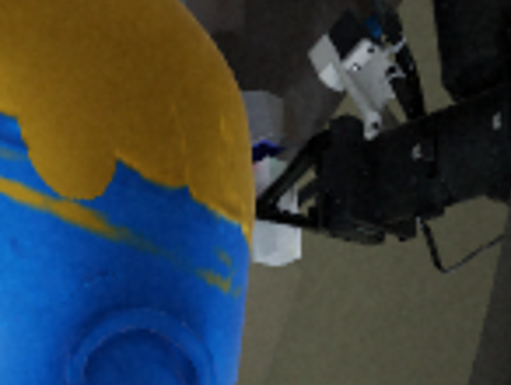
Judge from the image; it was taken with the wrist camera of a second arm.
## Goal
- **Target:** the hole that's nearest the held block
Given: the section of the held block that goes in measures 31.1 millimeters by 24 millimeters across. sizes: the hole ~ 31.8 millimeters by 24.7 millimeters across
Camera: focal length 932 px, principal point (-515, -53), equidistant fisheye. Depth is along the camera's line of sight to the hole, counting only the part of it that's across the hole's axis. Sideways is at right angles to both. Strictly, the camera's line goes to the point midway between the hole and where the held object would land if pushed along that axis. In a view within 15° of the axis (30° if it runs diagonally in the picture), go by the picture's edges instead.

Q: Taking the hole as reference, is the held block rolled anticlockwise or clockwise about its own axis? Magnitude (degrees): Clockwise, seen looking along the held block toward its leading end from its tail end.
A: Can't tell exactly from this view: somewhere between 17° clockwise and 22° anticlockwise. I'd look again from closer, or from another side.
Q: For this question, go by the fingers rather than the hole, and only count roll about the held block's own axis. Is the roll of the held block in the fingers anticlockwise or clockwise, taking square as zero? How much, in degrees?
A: Hard to tell from this view: probably between 4° clockwise and 36° anticlockwise. I'd look again from closer, or from another side.
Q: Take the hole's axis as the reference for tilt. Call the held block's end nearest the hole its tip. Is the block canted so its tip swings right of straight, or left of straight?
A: Right
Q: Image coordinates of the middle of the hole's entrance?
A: (259, 153)
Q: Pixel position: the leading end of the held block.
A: (269, 166)
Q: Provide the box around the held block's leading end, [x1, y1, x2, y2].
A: [244, 156, 293, 176]
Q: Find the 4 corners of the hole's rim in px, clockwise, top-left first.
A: (235, 156), (262, 142), (282, 149), (255, 163)
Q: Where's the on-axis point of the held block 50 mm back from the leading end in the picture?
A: (273, 235)
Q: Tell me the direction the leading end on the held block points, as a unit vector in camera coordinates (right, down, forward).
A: [0.28, -0.82, 0.50]
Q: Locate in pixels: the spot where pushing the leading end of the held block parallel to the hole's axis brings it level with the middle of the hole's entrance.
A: (265, 150)
